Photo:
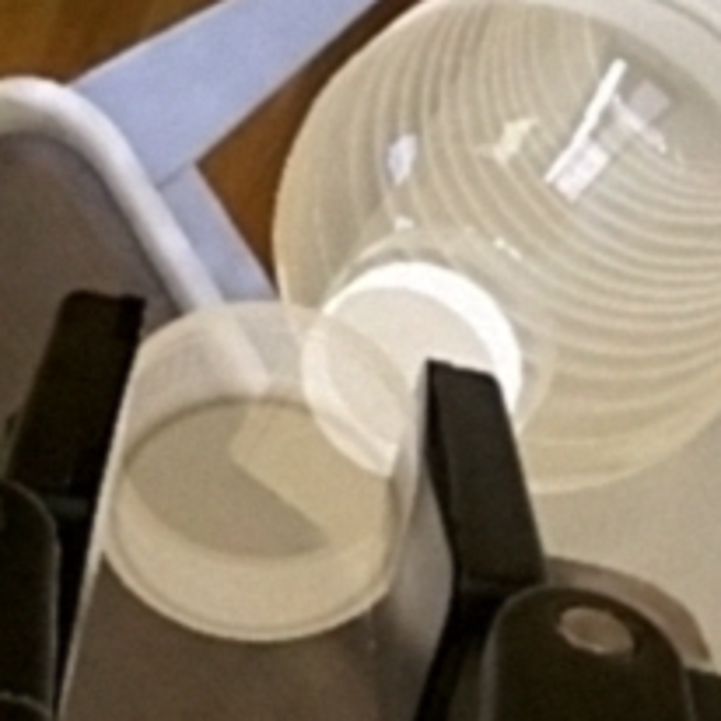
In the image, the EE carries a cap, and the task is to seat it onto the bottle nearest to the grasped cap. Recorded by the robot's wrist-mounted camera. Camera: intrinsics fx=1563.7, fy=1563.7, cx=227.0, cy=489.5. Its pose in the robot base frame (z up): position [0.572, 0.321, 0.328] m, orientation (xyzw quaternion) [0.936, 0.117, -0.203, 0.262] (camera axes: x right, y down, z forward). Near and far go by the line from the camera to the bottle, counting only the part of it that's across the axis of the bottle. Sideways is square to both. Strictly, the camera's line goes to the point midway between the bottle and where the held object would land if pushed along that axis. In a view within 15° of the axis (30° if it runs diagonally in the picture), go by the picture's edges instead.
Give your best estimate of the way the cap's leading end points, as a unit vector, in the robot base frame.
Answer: [-0.39, 0.05, -0.92]
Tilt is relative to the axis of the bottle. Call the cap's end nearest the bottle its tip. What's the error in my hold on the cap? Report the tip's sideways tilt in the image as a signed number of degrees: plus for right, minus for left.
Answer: -21°
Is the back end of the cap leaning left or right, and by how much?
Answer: Right, 21°
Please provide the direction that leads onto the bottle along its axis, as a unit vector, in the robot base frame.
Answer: [0.00, 0.00, -1.00]
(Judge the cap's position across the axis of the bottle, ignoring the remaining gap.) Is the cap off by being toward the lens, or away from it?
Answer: Toward the lens, 3.8 mm.
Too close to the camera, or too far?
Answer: Too close.
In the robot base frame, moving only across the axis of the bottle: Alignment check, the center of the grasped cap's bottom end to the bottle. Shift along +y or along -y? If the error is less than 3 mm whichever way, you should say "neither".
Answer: -y
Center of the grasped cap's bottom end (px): [261, 442]
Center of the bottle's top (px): [398, 386]
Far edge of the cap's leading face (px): [175, 546]
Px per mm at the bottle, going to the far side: 8.4
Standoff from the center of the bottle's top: 28.2 mm
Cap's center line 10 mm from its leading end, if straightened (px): [209, 494]
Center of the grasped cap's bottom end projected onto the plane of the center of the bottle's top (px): [380, 324]
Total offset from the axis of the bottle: 6.7 mm
